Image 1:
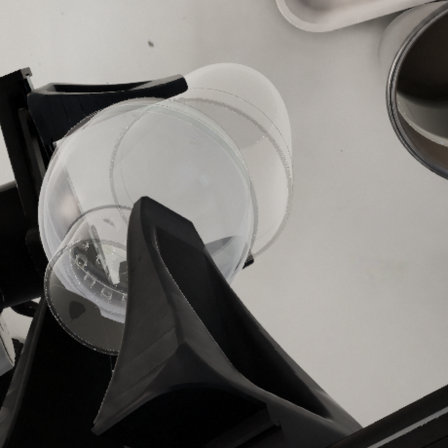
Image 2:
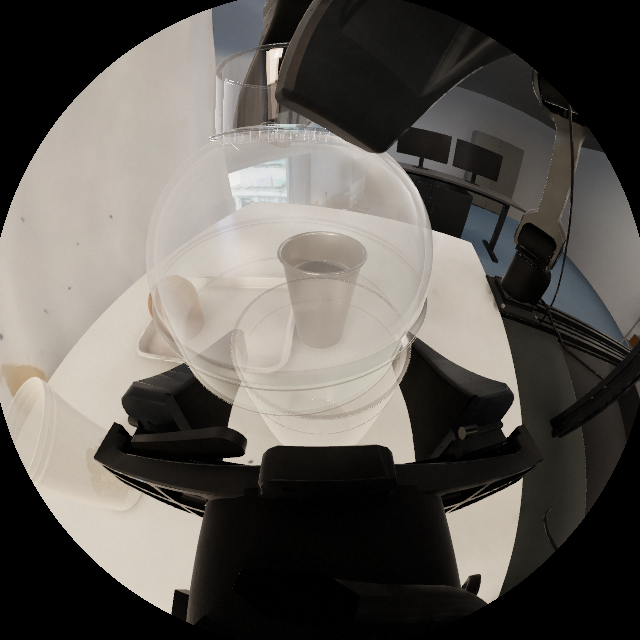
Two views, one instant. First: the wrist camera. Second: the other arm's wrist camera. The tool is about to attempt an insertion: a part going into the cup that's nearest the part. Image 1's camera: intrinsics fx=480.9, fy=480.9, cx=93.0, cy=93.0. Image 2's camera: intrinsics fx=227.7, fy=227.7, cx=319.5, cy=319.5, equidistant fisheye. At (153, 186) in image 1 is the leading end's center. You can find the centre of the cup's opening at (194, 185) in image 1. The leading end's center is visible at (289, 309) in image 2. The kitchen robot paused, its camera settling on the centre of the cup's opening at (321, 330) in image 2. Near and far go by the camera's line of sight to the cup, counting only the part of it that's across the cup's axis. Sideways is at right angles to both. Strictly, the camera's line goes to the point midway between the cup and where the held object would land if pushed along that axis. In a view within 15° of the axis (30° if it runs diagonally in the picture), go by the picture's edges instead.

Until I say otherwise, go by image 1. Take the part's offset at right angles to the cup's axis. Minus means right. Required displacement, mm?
-15.8 mm
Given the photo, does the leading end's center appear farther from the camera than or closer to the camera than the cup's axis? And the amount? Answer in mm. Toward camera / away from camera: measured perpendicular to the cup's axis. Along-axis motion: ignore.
closer, 0.8 mm
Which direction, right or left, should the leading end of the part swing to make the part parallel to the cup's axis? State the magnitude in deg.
right, 5°
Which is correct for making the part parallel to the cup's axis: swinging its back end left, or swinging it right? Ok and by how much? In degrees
left, 5°
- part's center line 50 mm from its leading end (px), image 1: (126, 249)
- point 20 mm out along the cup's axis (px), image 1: (186, 203)
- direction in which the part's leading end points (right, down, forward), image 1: [0.30, -0.26, 0.92]
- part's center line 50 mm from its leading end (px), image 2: (292, 162)
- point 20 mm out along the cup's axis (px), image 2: (322, 298)
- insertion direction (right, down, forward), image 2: [-0.02, 0.69, 0.72]
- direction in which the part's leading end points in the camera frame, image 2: [-0.08, 0.73, 0.68]
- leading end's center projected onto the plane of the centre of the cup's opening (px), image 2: (294, 347)
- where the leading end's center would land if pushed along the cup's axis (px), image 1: (165, 167)
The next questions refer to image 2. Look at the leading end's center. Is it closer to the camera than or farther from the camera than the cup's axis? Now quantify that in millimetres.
closer, 9.5 mm
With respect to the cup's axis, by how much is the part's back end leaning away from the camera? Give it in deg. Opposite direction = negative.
3
